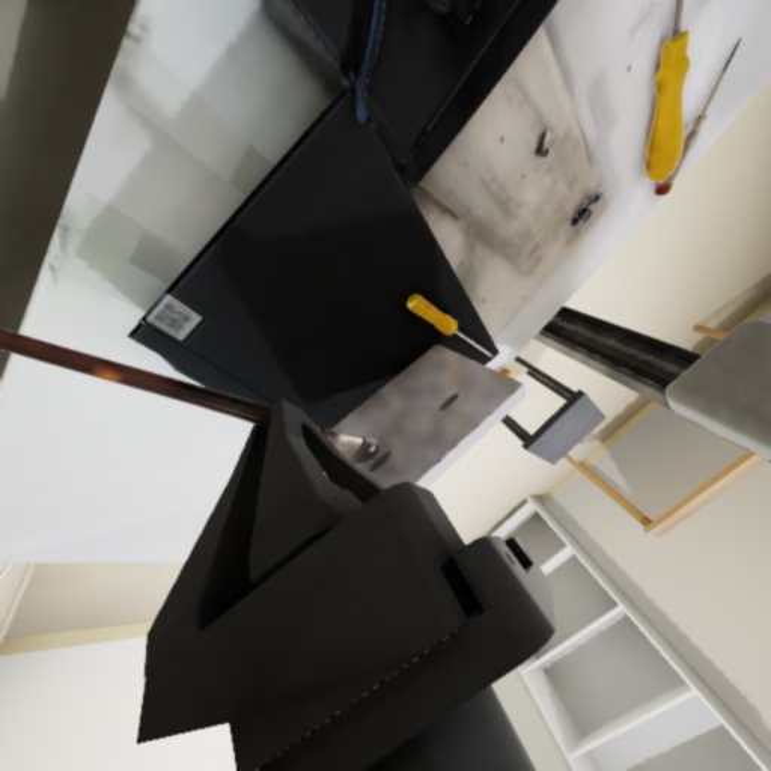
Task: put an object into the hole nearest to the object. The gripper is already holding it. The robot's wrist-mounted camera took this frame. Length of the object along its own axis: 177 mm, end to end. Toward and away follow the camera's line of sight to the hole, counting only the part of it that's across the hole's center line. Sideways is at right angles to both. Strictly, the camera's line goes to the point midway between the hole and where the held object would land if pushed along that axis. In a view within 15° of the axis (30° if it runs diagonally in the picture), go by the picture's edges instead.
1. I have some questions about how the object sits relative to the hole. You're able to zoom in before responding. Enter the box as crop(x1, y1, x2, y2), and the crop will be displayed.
crop(300, 370, 460, 530)
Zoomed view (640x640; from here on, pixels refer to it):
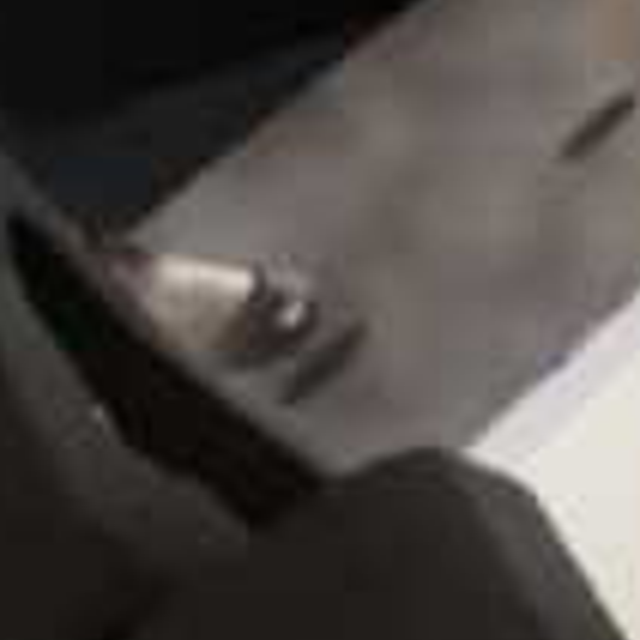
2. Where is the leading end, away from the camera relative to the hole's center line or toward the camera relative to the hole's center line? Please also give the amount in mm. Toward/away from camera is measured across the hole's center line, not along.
1.9 mm toward
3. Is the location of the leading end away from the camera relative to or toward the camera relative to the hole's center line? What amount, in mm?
1.9 mm toward
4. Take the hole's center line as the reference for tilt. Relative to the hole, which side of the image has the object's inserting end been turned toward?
Right
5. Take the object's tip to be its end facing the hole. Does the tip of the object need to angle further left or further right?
Further left
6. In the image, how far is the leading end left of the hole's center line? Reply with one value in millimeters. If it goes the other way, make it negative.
-0.6
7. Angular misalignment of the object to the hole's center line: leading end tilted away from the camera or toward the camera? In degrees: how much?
15° away
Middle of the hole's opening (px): x=324, y=365
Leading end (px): x=308, y=341
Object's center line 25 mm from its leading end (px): x=238, y=317
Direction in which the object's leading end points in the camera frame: [0.43, 0.37, 0.82]
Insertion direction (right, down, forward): [0.39, 0.67, 0.63]
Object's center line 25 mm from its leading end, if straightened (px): x=246, y=266
